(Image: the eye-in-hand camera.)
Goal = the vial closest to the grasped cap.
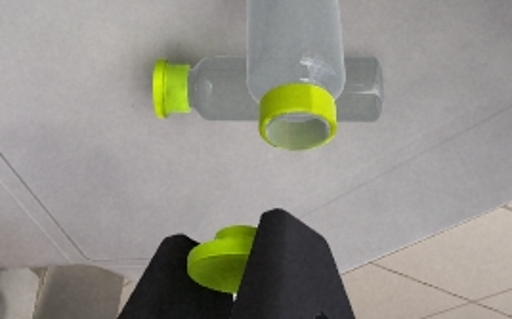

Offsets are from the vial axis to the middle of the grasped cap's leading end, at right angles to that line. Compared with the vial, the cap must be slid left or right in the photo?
Right
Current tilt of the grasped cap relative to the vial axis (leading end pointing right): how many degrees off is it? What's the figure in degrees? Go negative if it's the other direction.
1
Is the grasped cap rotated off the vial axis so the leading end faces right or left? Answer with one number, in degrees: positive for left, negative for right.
-1
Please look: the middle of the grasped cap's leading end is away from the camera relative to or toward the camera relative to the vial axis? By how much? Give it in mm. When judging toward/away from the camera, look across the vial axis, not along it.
Toward, 3.2 mm
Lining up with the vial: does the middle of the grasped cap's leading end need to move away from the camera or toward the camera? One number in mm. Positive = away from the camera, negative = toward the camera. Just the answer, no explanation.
3.2
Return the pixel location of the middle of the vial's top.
(297, 131)
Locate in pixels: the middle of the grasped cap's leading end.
(244, 237)
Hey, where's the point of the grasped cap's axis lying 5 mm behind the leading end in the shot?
(243, 266)
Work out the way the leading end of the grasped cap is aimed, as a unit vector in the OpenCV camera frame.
[0.08, -0.81, 0.59]
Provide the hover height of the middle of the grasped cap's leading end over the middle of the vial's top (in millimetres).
22.4 mm
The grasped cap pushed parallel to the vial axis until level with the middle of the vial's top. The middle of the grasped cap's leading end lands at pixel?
(246, 121)
